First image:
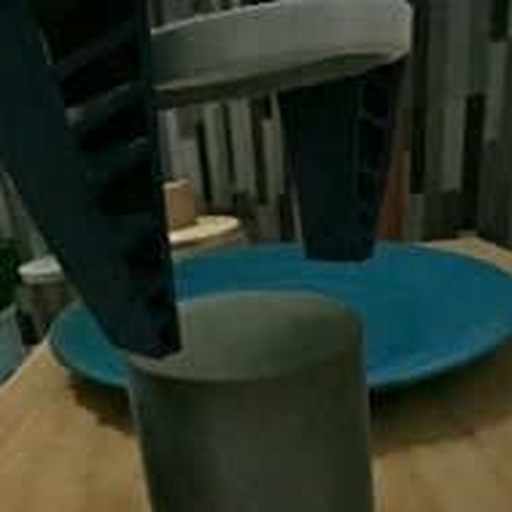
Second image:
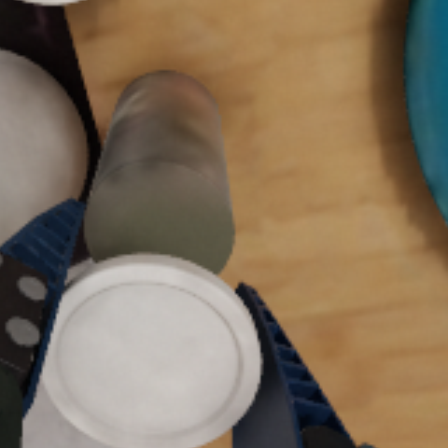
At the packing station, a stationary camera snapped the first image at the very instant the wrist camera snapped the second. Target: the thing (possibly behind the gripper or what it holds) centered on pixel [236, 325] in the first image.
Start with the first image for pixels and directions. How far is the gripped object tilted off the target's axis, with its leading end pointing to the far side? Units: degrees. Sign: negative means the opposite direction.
-1

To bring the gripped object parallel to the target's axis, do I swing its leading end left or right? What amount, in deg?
0°

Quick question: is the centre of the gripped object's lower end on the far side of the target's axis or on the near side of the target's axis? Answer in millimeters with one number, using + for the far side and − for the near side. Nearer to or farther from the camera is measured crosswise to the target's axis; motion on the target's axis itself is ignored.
-0.9
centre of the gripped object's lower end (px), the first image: (237, 88)
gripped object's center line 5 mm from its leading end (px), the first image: (234, 47)
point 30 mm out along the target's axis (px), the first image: (216, 131)
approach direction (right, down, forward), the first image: [0.15, 0.93, 0.33]
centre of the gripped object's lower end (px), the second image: (149, 345)
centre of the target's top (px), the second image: (158, 232)
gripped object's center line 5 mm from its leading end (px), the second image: (147, 365)
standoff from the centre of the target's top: 35.0 mm
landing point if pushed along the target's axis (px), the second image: (158, 245)
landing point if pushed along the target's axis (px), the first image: (258, 325)

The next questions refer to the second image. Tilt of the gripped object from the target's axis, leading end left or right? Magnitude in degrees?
left, 1°

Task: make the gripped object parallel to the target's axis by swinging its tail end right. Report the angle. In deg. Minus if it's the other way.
-1
